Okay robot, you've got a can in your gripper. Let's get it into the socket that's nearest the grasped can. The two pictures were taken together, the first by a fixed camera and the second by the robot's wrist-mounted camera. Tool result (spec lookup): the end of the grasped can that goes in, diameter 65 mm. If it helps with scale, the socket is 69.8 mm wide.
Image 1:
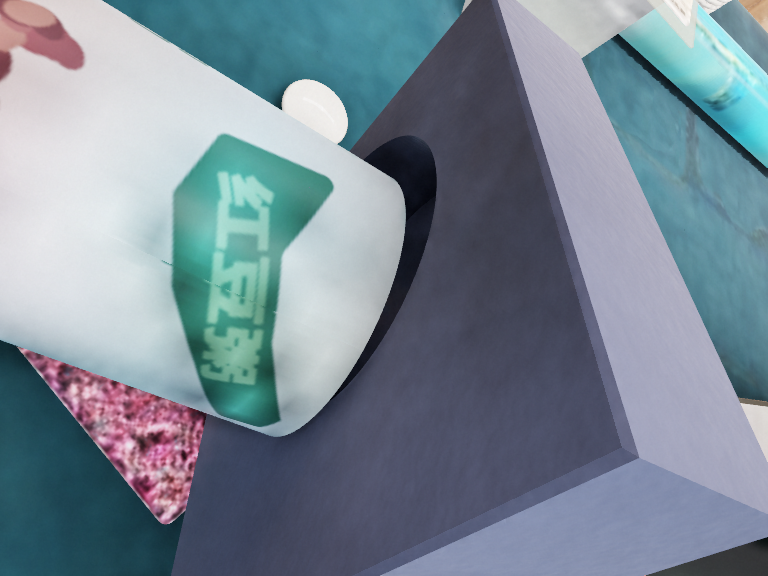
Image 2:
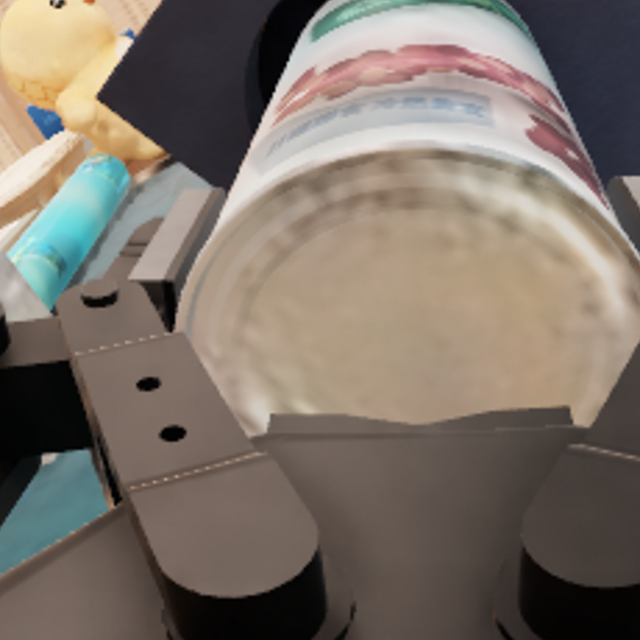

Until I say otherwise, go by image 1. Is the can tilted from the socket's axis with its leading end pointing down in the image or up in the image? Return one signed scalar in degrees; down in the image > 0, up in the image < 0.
0.6
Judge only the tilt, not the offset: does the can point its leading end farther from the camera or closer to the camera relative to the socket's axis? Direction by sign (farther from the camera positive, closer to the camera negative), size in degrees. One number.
-0.8
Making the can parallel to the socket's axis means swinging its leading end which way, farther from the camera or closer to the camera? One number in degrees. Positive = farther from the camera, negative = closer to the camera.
0.8
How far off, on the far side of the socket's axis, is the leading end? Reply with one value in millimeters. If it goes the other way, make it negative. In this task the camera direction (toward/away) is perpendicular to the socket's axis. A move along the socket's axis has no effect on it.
0.9
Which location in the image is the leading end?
[320, 299]
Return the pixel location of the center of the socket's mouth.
[340, 270]
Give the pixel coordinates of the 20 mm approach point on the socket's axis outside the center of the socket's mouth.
[263, 232]
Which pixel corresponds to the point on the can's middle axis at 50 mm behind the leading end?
[105, 198]
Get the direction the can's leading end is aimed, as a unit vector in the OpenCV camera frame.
[0.81, 0.41, 0.42]
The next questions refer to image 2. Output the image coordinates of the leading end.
[416, 98]
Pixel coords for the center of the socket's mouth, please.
[383, 96]
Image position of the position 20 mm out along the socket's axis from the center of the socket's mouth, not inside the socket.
[381, 123]
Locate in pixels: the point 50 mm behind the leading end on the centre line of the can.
[418, 179]
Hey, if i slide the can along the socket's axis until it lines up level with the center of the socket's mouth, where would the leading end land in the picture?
[416, 97]
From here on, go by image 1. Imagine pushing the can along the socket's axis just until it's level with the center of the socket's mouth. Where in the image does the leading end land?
[324, 301]
